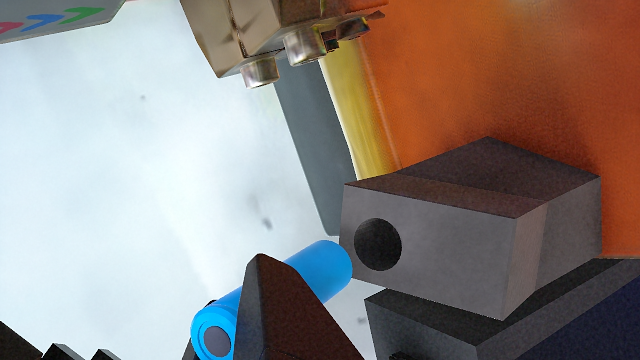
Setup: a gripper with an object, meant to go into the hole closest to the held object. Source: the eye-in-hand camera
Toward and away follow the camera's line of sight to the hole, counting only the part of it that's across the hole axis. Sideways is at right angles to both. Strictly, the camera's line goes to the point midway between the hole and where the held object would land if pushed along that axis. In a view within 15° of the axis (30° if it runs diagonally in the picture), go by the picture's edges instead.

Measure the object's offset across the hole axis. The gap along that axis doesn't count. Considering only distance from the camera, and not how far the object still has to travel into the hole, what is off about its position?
It is too far from the camera
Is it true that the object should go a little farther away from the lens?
No
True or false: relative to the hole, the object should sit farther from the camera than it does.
False
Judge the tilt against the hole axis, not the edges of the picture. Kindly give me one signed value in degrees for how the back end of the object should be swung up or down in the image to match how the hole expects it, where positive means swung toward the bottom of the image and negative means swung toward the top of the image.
-6°
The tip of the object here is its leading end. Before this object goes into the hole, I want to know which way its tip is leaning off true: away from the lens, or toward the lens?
Away from the lens
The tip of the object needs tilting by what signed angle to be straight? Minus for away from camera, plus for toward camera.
+2°
